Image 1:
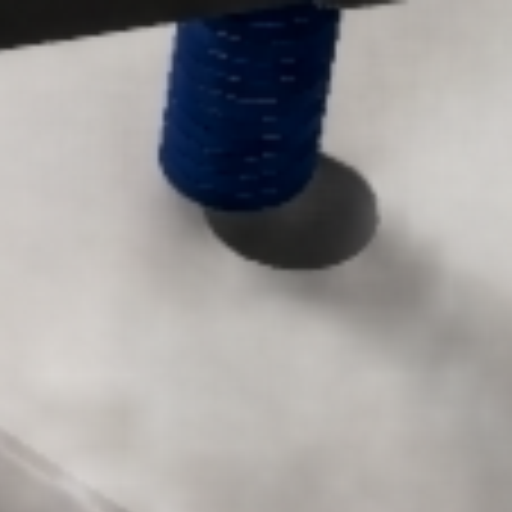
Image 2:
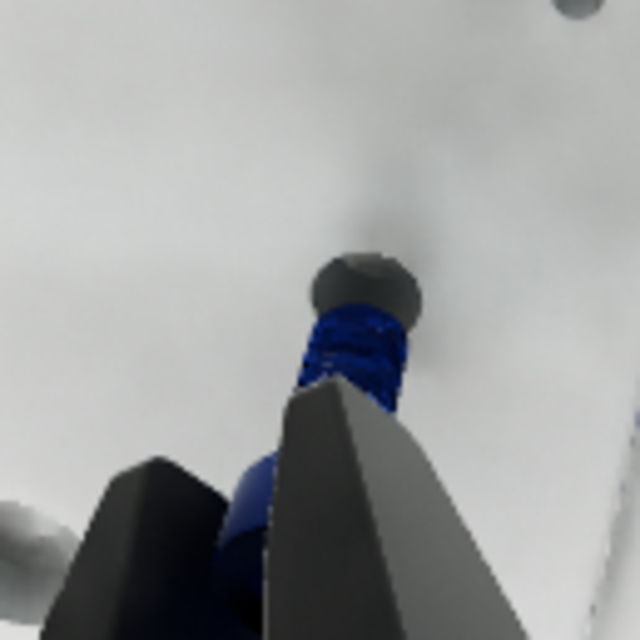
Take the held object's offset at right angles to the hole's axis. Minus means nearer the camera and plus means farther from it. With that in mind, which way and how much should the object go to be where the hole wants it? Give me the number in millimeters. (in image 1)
-2.1 mm

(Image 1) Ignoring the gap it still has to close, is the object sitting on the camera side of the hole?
No

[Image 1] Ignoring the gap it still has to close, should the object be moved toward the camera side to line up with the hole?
Yes

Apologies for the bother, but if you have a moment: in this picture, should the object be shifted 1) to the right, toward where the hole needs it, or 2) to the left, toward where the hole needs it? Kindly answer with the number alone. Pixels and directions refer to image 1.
1
